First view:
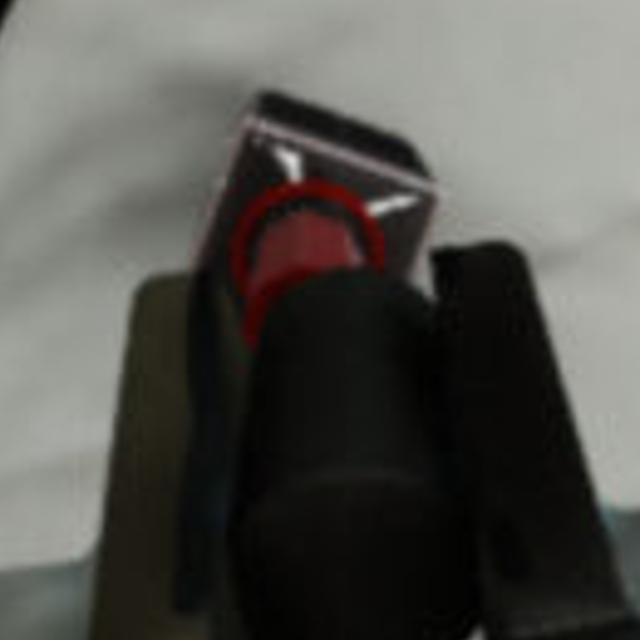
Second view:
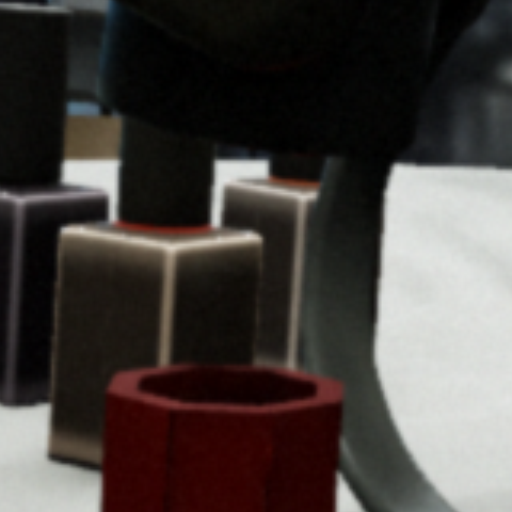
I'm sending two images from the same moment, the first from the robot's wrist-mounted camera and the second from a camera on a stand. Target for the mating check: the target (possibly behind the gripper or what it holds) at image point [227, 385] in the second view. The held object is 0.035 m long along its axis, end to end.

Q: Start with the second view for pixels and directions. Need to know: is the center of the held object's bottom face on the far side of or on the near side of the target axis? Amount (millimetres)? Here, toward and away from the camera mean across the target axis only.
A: 4 mm to the far side
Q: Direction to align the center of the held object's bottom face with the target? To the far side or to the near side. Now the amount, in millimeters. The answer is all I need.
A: 4 mm to the near side
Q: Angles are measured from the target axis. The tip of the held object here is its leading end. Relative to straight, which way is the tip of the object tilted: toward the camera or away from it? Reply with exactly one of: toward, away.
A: away
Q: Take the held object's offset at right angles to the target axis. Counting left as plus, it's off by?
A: -1 mm
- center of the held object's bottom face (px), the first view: (353, 356)
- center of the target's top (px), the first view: (307, 328)
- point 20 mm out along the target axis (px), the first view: (311, 396)
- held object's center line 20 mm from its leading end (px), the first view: (354, 471)
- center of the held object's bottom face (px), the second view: (257, 120)
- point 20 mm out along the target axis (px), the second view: (252, 9)
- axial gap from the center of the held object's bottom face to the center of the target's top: 14 mm
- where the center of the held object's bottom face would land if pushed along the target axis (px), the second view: (240, 372)
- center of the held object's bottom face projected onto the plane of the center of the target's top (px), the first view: (346, 314)
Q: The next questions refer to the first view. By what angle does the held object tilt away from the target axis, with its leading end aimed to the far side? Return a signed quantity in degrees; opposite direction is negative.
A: -7
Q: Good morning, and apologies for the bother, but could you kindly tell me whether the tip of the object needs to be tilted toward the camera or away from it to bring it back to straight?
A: Away
